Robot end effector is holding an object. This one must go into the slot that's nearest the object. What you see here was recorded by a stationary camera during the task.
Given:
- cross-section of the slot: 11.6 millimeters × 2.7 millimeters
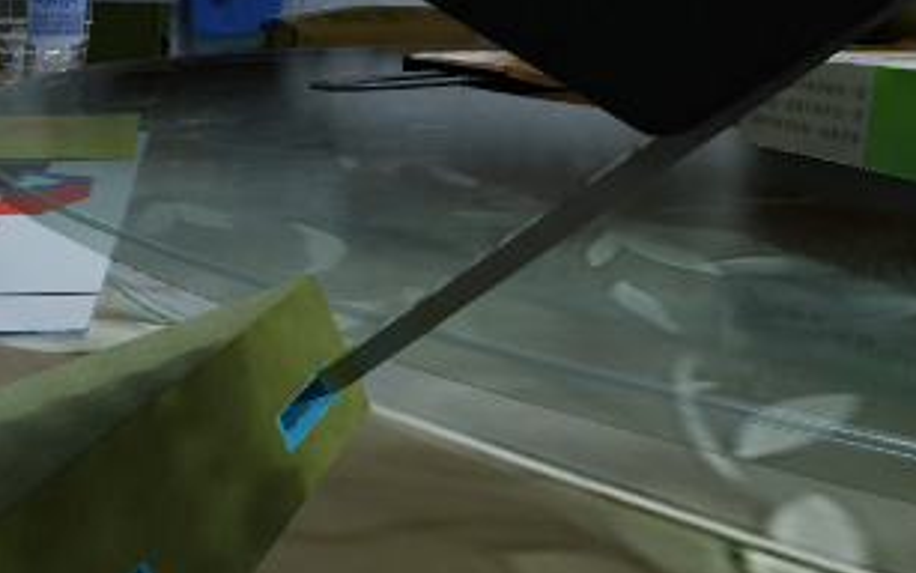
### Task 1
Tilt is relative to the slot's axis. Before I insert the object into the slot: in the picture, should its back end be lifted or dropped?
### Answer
Dropped
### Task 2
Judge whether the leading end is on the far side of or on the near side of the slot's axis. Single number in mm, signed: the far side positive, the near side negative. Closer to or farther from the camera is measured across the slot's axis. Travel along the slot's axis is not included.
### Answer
-6.8
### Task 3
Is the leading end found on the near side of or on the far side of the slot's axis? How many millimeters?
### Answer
near side, 6.8 mm
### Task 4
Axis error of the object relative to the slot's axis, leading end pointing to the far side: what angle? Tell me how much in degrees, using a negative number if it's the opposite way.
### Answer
5
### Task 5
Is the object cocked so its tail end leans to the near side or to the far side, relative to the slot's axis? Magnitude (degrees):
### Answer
near side, 5°
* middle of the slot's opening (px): x=310, y=403
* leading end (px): x=329, y=378
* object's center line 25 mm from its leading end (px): x=611, y=183
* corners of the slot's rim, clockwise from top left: x=327, y=364, x=338, y=391, x=292, y=448, x=278, y=416
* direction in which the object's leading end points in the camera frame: [-0.70, 0.59, 0.40]
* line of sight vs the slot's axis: 63°
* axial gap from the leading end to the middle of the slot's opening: 5.6 mm
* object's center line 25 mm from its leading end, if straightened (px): x=666, y=273
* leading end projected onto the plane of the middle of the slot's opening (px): x=267, y=397
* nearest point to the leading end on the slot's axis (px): x=369, y=385
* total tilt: 16°
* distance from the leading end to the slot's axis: 7.0 mm
